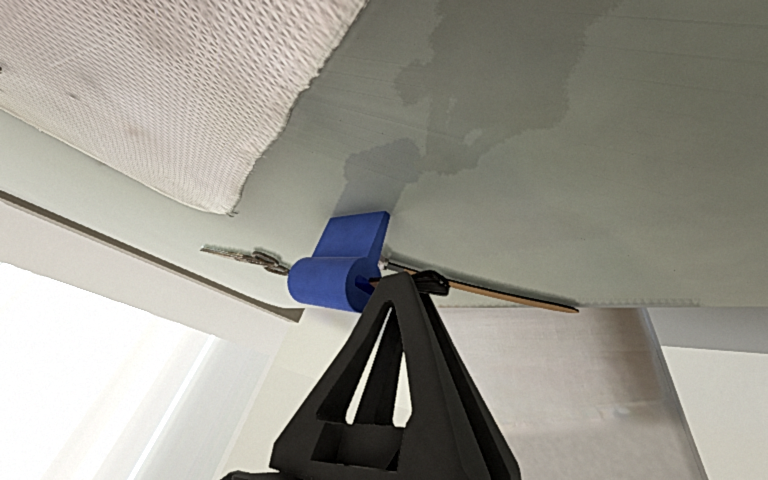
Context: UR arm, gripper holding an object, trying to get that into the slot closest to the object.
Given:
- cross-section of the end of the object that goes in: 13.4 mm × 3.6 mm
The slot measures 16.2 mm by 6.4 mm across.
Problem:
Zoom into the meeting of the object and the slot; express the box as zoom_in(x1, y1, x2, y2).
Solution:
zoom_in(340, 210, 480, 350)
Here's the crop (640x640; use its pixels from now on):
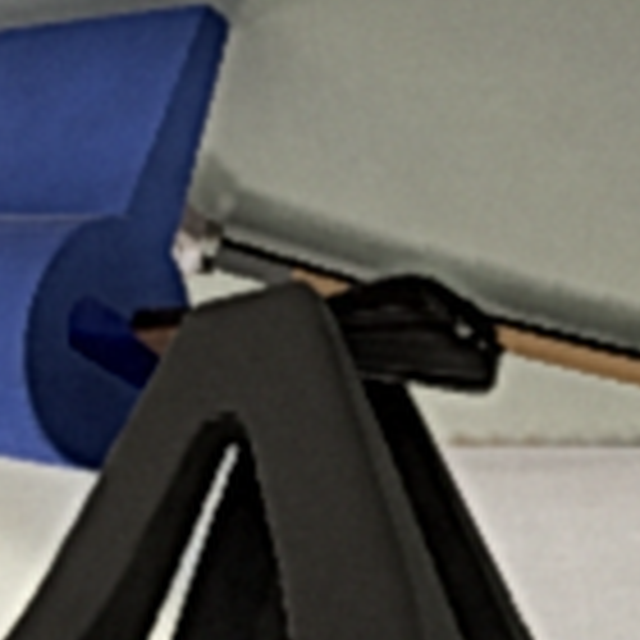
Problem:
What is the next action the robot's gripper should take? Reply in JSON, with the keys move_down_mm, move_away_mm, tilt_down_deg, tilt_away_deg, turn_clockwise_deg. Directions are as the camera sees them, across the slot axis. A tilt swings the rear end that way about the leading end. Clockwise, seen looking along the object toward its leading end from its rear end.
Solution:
{"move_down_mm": 0.3, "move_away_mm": -4.9, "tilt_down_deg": 5, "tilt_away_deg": 0, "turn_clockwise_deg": -8}
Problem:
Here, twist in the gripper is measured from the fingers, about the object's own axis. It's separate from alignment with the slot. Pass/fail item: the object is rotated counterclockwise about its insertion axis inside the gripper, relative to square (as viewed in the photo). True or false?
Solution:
False
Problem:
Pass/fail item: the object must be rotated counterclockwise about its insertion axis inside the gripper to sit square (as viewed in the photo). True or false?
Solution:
True
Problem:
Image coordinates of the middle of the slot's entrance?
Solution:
(115, 343)
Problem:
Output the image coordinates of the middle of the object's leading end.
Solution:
(157, 343)
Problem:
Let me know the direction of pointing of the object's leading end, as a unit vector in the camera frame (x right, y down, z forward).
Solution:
[-0.79, 0.12, 0.60]
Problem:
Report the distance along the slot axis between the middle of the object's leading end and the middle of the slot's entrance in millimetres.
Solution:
2.0 mm
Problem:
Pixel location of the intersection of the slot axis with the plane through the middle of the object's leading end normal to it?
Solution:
(128, 344)
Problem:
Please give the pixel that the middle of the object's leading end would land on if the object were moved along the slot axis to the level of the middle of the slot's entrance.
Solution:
(144, 342)
